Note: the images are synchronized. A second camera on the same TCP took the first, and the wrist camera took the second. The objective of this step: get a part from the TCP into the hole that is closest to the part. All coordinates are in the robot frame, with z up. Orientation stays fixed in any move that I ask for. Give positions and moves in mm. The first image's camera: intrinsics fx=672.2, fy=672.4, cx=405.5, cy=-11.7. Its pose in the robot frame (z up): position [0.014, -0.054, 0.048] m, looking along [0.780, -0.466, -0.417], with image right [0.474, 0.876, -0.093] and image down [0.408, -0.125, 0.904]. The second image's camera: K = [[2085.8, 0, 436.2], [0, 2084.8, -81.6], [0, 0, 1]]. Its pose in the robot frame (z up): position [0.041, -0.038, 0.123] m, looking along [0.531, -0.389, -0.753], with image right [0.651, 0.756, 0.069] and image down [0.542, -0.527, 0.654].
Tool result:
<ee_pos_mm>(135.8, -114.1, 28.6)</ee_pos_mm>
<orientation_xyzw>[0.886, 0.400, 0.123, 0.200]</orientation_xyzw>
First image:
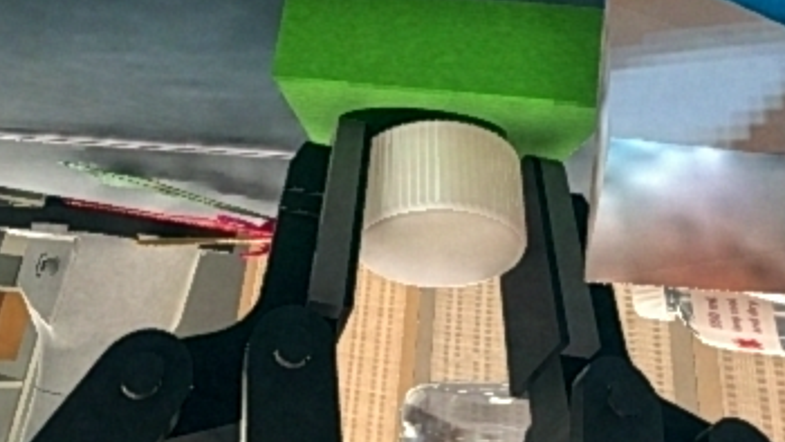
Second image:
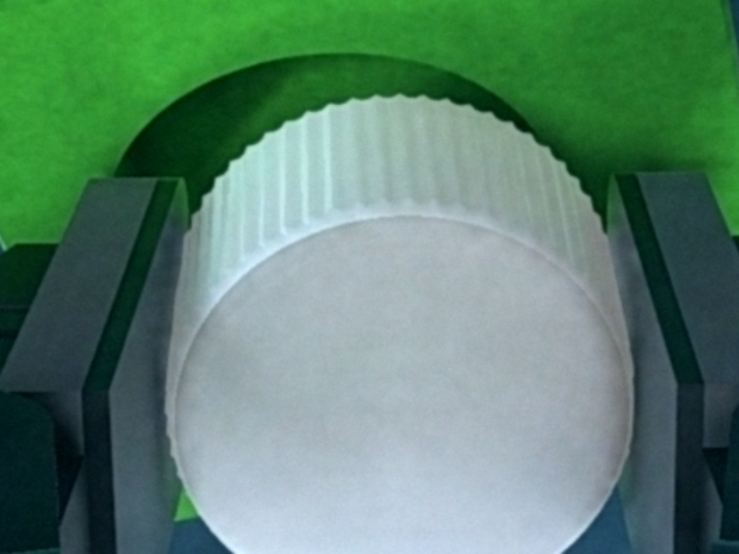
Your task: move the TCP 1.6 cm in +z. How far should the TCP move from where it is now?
(0.0, 0.0, 16.0)
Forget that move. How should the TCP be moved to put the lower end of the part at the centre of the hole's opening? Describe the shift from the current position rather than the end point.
(-4.4, -1.9, -6.5)
